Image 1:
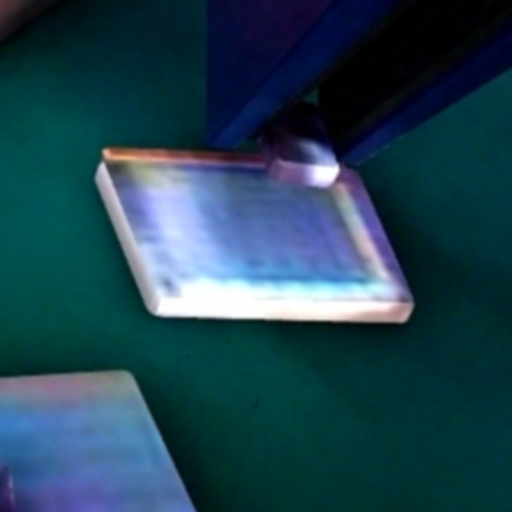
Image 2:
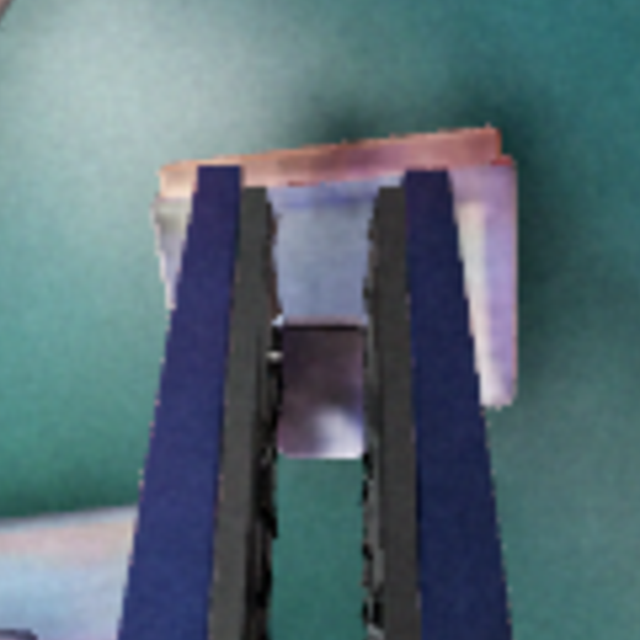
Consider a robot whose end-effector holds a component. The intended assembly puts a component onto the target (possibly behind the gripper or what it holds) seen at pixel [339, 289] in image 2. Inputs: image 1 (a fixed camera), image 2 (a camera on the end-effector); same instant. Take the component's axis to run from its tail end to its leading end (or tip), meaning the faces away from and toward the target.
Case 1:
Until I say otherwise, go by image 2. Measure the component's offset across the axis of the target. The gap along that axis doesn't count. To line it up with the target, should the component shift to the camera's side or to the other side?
the camera's side

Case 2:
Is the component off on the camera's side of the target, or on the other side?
the other side

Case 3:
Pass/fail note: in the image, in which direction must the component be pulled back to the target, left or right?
Right
